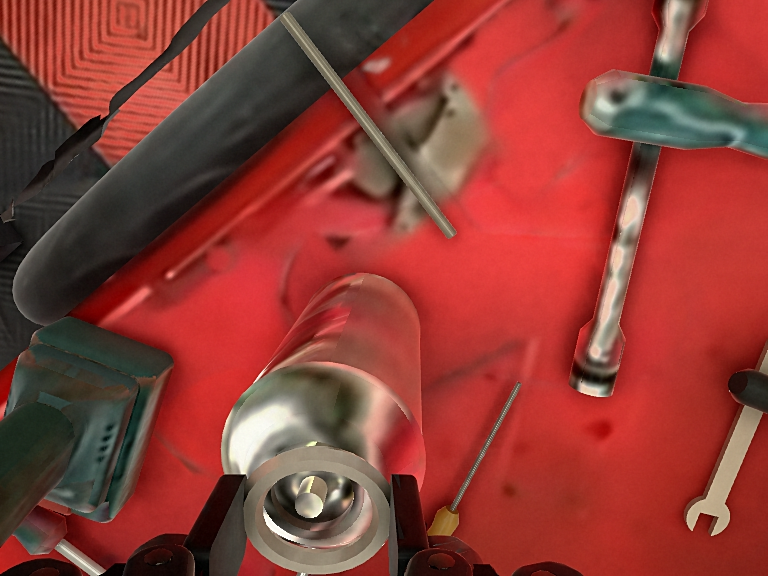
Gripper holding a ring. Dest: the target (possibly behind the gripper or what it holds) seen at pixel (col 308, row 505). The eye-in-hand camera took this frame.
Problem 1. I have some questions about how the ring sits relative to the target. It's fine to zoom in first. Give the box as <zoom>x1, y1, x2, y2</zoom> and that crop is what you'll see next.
<zoom>200, 326, 450, 576</zoom>
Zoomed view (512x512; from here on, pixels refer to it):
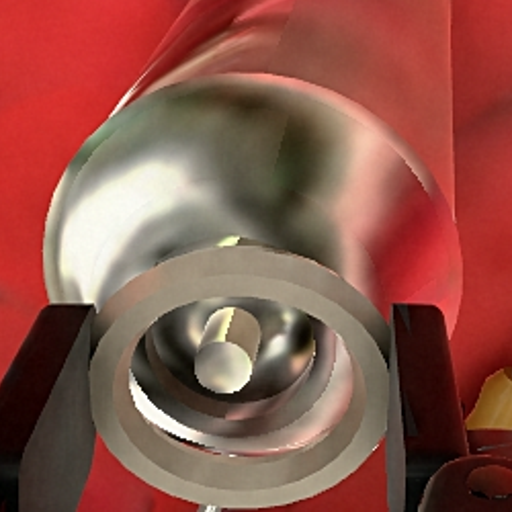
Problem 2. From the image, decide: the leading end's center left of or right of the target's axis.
right
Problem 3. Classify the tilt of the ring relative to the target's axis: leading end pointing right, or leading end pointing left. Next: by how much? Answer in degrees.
left, 6°
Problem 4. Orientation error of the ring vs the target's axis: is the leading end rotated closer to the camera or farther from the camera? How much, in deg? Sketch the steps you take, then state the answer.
If it were straight, the ring would be seen about 34° from end-on
It's seen about 43° from end-on
Its rear end leans 43 - 34 = 9° farther from the camera, so its leading end points closer to the camera
=> closer, 9°
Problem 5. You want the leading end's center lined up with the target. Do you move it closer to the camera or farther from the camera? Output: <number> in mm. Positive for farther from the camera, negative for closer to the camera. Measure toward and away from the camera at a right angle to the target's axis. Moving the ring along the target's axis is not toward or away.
5.5
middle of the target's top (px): [222, 367]
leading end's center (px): [243, 365]
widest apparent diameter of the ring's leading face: 308 px
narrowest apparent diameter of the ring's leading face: 238 px
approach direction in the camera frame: [0.05, -0.23, 0.97]
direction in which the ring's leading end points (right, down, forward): [-0.02, -0.39, 0.92]
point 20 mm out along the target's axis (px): [193, 464]
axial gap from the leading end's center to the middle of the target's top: 6.4 mm
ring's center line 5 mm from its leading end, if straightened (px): [237, 388]
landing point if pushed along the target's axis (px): [250, 338]
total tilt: 11°
